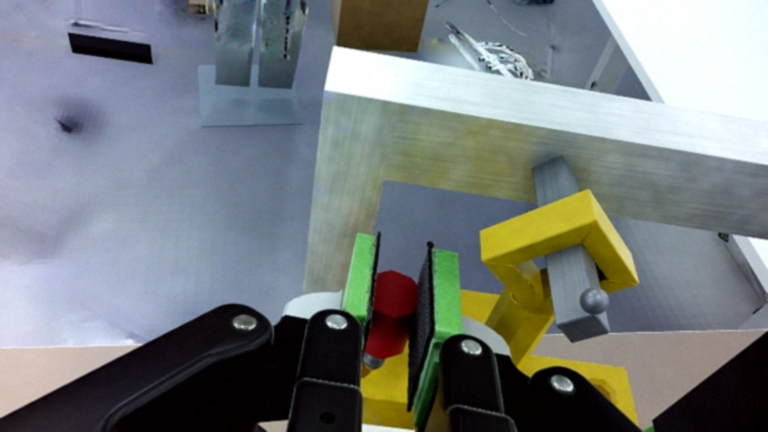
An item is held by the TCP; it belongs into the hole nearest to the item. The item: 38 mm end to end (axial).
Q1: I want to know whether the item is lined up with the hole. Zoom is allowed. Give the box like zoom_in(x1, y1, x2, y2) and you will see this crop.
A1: zoom_in(310, 290, 440, 420)
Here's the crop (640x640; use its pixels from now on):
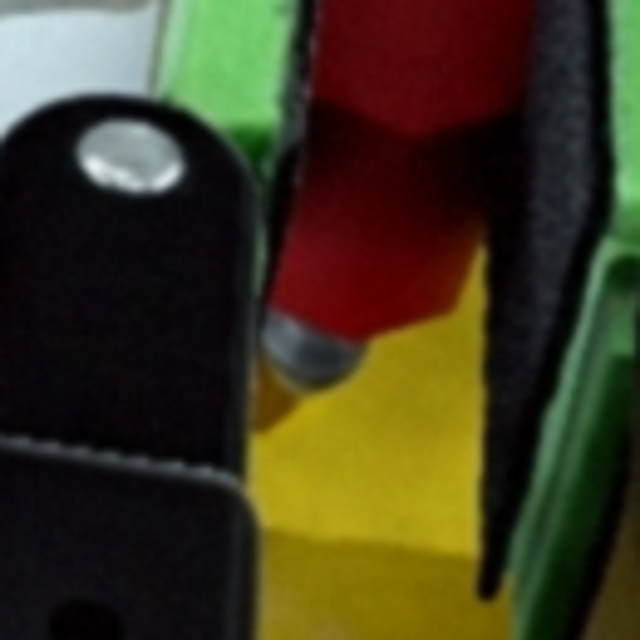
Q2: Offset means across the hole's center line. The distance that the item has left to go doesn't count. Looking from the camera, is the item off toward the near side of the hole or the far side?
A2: Near side
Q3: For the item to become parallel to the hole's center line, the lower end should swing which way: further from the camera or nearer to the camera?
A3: Further
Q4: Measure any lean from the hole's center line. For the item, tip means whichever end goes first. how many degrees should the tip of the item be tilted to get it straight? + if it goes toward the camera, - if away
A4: -4°
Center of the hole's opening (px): [245, 359]
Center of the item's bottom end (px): [304, 373]
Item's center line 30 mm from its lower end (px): [384, 97]
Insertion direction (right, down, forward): [-0.16, 0.65, 0.74]
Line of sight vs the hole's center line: 28°
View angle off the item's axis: 33°
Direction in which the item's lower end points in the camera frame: [-0.17, 0.71, 0.69]
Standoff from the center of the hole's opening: 8 mm
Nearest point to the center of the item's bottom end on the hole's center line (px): [262, 300]
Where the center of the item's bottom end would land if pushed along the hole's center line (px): [286, 430]
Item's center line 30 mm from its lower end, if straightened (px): [380, 130]
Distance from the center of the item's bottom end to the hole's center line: 6 mm
